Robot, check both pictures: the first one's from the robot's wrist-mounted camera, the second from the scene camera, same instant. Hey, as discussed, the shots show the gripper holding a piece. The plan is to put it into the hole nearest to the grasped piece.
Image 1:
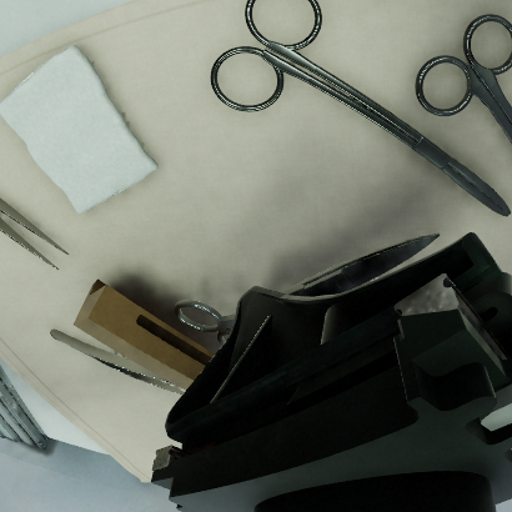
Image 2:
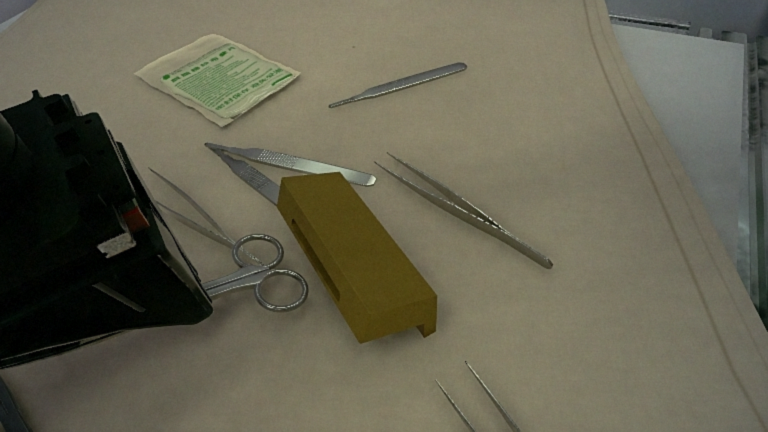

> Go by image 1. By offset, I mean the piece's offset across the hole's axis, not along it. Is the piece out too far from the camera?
Yes
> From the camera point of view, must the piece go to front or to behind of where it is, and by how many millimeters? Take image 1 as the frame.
To front, 14.4 mm
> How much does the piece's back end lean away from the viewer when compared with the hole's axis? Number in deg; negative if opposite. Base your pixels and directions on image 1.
1
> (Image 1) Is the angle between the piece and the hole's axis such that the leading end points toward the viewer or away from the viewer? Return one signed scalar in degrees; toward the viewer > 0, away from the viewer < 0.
1
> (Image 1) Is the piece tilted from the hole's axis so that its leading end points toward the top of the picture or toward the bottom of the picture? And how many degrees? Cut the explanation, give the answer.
Down, 8 degrees
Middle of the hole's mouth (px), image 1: [181, 345]
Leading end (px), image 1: [207, 335]
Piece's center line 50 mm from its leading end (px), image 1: [263, 312]
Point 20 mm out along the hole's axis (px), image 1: [199, 343]
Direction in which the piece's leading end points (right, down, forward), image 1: [-0.64, 0.35, 0.68]
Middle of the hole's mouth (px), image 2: [314, 257]
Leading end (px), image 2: [293, 262]
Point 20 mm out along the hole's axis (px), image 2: [277, 264]
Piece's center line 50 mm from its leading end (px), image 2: [198, 295]
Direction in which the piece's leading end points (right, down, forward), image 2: [0.82, -0.27, 0.51]
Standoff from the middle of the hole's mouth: 5.7 mm
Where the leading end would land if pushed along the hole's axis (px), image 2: [303, 260]
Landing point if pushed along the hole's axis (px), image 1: [202, 336]
